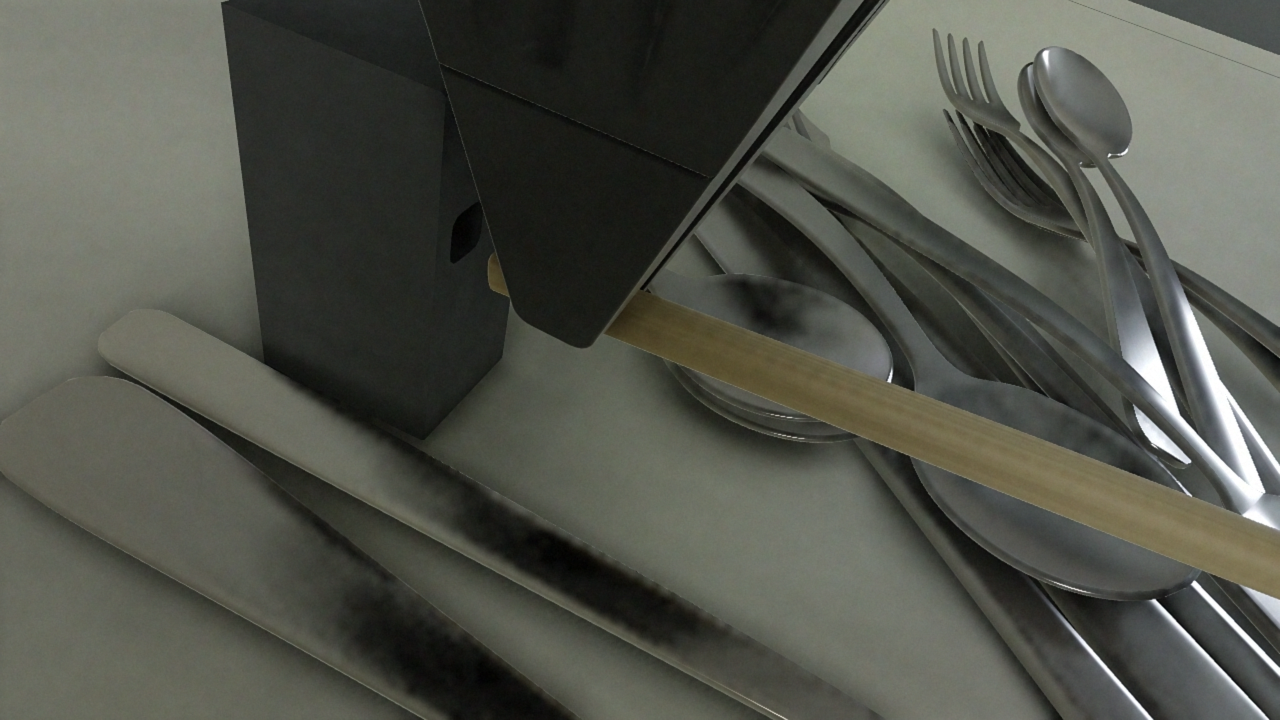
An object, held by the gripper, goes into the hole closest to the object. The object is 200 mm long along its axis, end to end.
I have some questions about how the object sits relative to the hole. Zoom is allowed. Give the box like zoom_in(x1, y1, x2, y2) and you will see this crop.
zoom_in(380, 130, 560, 310)
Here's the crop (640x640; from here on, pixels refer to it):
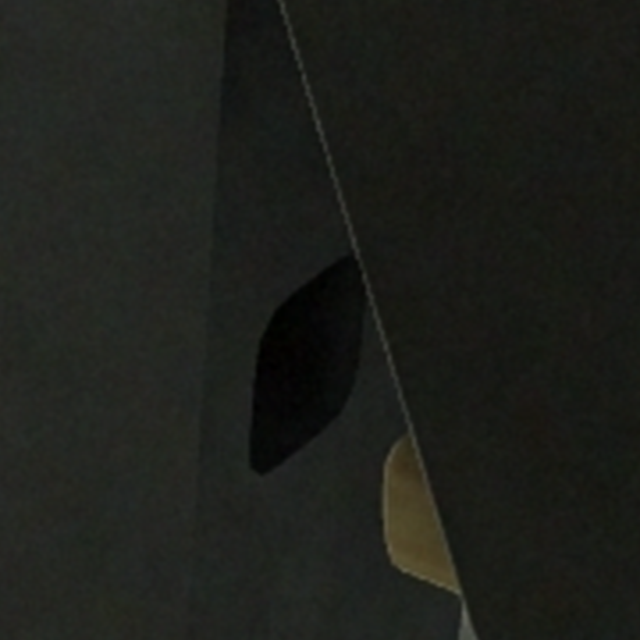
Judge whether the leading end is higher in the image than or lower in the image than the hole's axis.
lower
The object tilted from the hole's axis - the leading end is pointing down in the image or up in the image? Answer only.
down
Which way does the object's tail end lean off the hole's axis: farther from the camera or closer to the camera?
closer
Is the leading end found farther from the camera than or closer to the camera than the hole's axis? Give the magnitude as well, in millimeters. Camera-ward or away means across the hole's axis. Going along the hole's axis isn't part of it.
closer, 3.2 mm
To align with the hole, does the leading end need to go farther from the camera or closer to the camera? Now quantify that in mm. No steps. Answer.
farther, 3.2 mm
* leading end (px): (419, 477)
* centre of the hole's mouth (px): (309, 363)
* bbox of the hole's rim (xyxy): [245, 234, 372, 493]
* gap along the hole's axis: 7.2 mm
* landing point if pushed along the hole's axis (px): (252, 404)
